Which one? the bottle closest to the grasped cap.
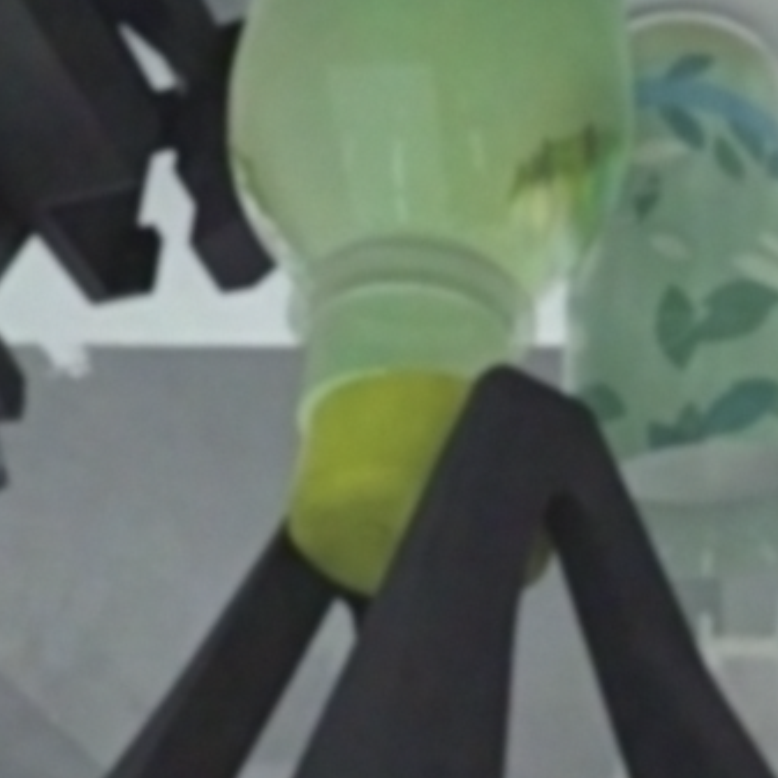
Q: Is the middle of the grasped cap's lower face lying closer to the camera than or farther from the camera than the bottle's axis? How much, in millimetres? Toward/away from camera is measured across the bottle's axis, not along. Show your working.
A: Leading end at (435, 449), bottle at (401, 428)
Gap along the axis ≈ 5.8 mm
Pushed straight on, it lands at (438, 407)
Its miss has a component of 24.3 px closer to the camera
Scale that way ≈ 4.34 px/mm
Offset = 24.3 / 4.34 = 5.6 mm
=> 5.6 mm closer
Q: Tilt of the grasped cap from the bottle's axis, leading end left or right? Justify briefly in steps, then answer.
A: Leading end at (435, 449)
10 mm back along its center line: (422, 523)
If it were straight, that would be at (429, 526)
The difference has a component of 7.6 px left
At about 8.99 px/mm, that's 7.6 / 8.99 = 0.8 mm
Its rear end leans asin(0.8 / 10) = 5° that way, so its leading end points right
=> right
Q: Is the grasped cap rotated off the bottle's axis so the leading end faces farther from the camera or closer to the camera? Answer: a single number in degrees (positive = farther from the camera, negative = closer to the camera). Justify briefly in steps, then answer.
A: If it were straight, the grasped cap would be seen about 60° from end-on
It's seen about 57° from end-on
Its rear end leans 60 - 57 = 3° closer to the camera, so its leading end points farther from the camera
=> 3
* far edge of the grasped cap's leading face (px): (428, 513)
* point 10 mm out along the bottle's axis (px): (394, 500)
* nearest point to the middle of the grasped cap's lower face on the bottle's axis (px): (397, 470)
